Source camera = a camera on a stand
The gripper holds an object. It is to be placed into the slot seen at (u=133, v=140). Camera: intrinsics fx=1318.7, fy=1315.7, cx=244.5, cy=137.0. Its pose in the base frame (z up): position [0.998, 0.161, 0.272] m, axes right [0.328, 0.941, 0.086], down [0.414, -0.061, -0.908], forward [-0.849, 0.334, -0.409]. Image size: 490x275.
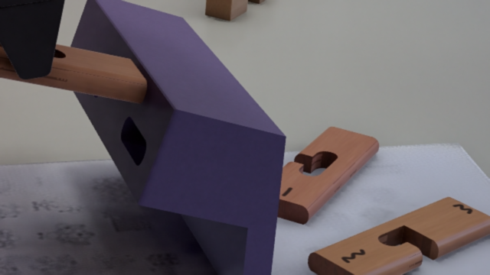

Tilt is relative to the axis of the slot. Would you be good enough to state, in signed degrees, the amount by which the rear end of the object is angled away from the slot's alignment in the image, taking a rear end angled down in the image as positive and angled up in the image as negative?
+3°
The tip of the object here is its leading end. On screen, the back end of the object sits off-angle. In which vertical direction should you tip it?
Up
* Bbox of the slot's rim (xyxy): [121, 116, 146, 165]
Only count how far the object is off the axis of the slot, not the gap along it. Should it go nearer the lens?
Yes
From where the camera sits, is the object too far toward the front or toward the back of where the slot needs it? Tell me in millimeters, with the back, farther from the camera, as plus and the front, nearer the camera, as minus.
+10 mm
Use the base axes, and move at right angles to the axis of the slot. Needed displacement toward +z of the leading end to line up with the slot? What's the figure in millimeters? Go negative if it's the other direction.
-17
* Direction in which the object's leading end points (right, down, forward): [0.89, 0.16, 0.44]
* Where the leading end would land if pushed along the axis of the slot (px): (138, 81)
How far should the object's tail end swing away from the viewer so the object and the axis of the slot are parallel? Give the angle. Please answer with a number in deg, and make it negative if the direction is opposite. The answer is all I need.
0
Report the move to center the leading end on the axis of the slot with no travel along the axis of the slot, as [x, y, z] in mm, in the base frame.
[16.2, -5.3, -17.0]
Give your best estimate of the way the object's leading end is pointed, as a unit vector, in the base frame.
[-0.01, 0.97, -0.25]
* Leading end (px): (134, 80)
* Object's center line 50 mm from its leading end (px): (7, 56)
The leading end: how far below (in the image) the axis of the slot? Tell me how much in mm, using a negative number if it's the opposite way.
-22
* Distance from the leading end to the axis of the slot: 24 mm
